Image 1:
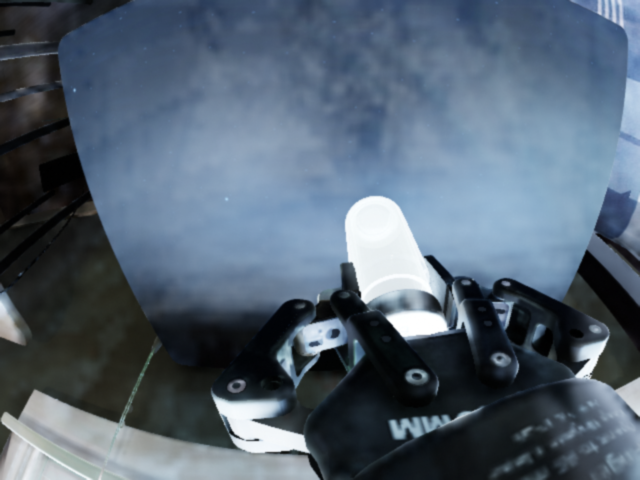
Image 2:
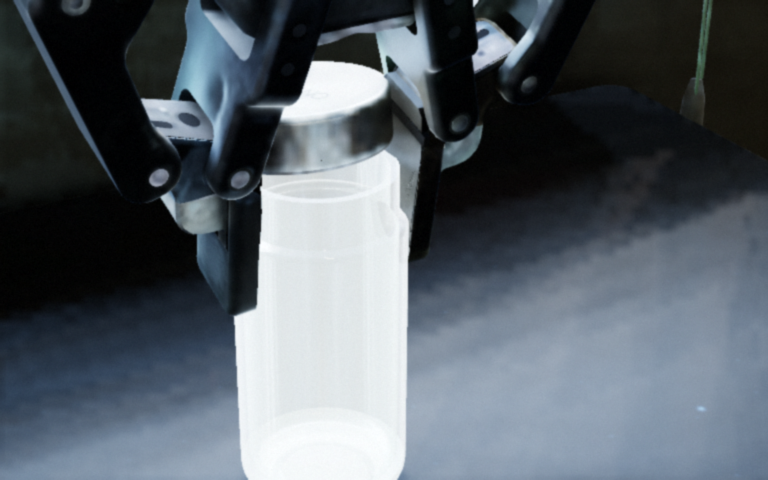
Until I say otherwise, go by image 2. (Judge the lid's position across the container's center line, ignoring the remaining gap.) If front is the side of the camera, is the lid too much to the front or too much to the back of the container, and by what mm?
Too much to the back, 5.0 mm.
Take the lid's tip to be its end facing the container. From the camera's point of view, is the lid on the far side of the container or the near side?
The far side
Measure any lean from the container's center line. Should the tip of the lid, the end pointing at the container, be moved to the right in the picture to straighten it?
No
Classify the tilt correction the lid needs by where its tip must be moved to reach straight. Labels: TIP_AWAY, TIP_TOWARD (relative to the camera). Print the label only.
TIP_AWAY
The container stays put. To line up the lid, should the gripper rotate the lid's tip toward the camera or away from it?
Rotate the tip 4.2° away from the camera.
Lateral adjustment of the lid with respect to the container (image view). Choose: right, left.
Right
